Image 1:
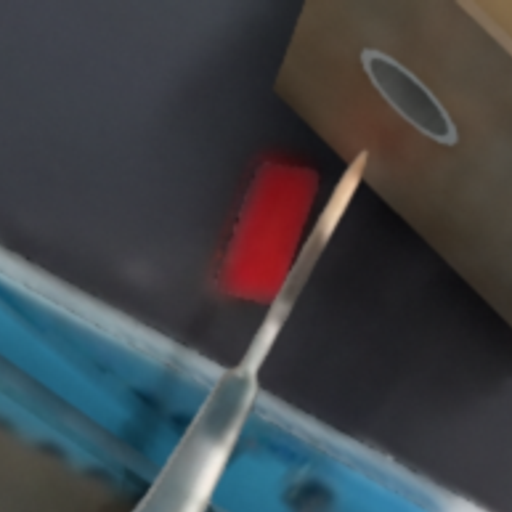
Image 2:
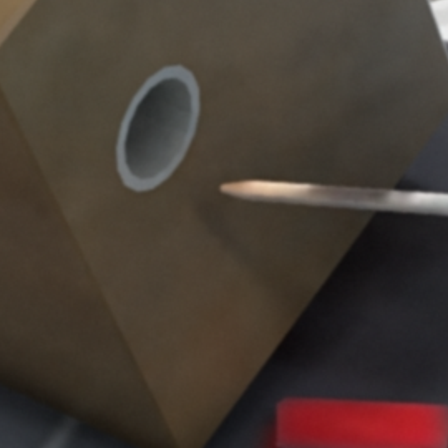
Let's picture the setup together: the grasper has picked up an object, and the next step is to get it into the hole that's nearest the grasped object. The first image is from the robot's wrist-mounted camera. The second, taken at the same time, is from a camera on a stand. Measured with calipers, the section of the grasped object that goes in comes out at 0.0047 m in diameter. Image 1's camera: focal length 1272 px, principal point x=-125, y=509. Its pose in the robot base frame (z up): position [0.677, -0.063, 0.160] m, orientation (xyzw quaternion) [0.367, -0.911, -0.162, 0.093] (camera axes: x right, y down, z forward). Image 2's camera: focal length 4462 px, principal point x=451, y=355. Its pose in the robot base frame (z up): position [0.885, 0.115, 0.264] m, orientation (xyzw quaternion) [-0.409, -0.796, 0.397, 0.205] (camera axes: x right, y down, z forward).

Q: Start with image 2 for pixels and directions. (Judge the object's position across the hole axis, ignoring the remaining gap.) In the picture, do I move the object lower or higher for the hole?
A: Move it higher in the picture.

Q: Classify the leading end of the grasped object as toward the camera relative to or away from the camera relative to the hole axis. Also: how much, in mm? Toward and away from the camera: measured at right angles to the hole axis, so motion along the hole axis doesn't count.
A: 7.2 mm away

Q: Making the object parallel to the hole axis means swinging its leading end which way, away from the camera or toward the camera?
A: Away

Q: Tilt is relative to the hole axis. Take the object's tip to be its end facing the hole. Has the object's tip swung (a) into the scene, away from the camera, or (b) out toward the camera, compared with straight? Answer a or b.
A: b

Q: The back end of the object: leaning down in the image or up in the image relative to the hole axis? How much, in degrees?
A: 17° up

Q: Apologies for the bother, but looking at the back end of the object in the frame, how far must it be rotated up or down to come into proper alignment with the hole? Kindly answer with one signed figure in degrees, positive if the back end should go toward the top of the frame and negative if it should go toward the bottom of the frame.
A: -17°
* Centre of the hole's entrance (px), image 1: x=408, y=97
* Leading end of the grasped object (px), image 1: x=366, y=150
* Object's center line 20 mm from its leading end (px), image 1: x=265, y=338
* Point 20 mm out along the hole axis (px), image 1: x=238, y=257
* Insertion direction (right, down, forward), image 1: [0.70, -0.68, -0.23]
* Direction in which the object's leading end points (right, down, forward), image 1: [0.43, -0.88, -0.18]
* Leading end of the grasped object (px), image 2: x=220, y=188
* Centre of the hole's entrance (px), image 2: x=158, y=128
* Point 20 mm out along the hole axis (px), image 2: x=339, y=204
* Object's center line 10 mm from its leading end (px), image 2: x=325, y=195
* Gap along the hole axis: 4.0 mm
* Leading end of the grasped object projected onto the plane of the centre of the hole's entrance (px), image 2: x=186, y=173
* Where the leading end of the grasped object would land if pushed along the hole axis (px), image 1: x=398, y=119
